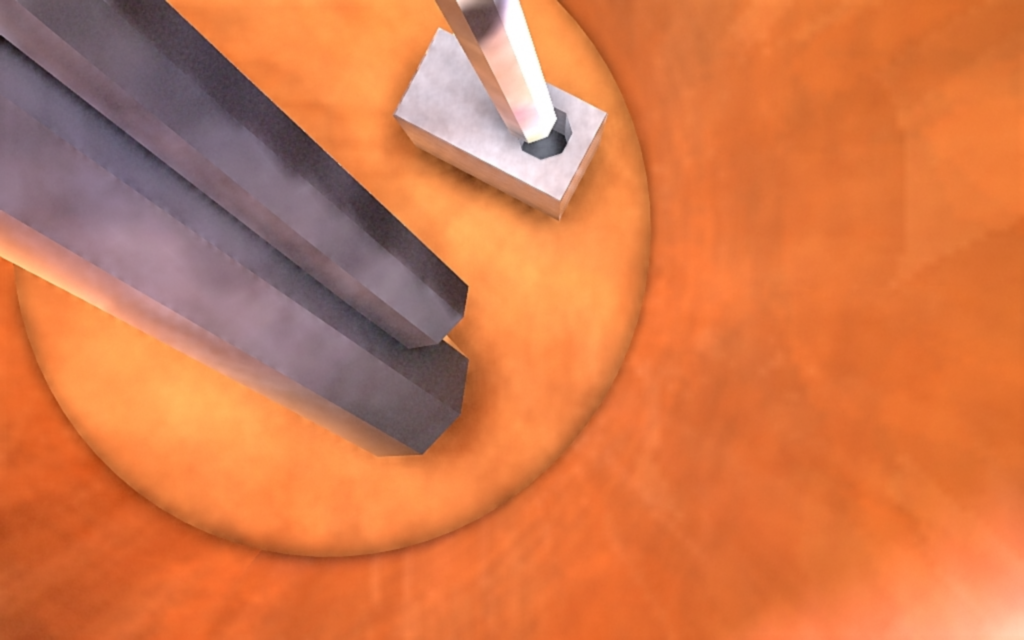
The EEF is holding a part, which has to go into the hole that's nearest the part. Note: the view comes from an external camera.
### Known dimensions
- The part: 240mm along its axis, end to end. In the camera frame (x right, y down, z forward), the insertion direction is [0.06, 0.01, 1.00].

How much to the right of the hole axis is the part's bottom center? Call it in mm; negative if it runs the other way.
-2
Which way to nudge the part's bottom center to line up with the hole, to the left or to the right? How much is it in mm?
2 mm right
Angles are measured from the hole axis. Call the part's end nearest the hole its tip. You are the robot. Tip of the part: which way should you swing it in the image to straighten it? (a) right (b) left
b
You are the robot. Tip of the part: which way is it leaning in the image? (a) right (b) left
a
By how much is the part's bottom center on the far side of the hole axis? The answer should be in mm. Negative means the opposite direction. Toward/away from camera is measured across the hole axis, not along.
3
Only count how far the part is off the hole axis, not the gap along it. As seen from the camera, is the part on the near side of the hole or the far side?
far
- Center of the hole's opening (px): (544, 131)
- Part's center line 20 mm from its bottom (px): (512, 83)
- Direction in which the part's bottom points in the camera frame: [0.19, 0.01, 0.98]
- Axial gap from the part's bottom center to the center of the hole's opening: 2 mm
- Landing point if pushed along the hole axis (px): (531, 120)
